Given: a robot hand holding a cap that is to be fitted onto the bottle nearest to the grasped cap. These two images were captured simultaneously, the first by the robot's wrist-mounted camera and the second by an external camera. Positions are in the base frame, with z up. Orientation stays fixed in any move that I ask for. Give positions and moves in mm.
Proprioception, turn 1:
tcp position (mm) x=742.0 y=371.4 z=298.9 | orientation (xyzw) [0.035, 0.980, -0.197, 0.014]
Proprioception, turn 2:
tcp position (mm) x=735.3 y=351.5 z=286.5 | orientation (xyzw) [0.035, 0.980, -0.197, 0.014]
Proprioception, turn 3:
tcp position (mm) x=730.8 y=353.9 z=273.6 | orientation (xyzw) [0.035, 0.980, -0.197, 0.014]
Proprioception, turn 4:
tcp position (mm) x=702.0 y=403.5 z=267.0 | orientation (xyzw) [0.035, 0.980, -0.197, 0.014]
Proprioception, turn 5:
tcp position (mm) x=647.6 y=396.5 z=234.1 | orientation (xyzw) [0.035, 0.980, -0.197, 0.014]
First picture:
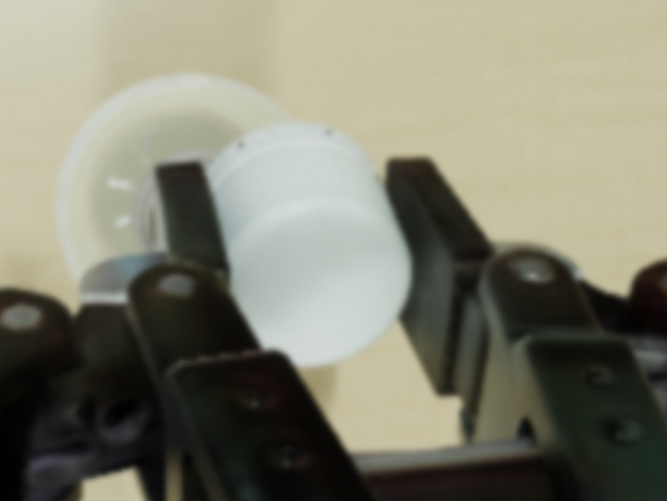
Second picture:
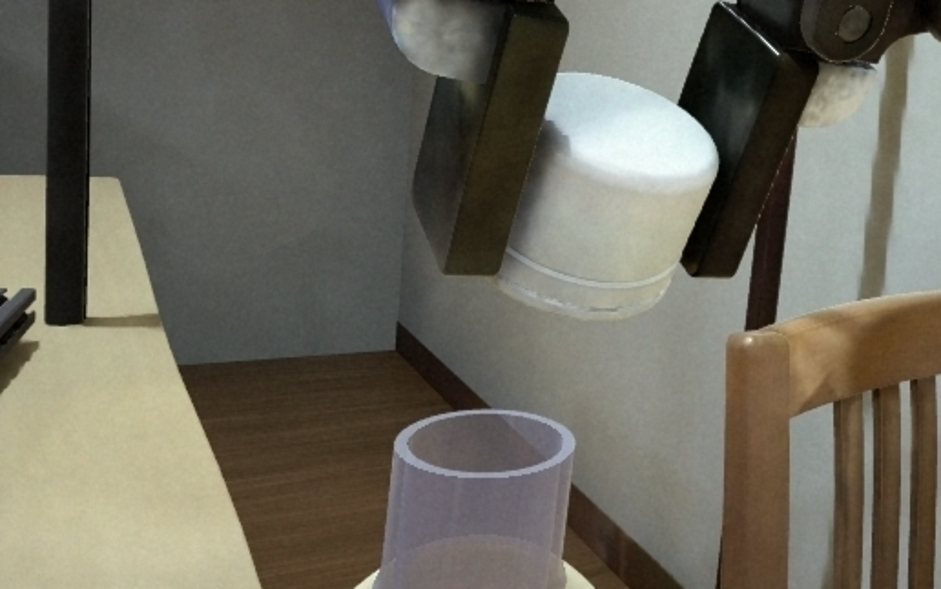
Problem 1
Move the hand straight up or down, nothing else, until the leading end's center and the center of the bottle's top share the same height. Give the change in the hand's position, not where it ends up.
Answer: x=0.0 y=0.0 z=-26.4

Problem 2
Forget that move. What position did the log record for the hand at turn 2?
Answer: x=735.3 y=351.5 z=286.5

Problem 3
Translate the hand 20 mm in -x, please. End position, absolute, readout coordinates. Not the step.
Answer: x=627.6 y=396.5 z=234.1

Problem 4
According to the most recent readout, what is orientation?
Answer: [0.035, 0.980, -0.197, 0.014]
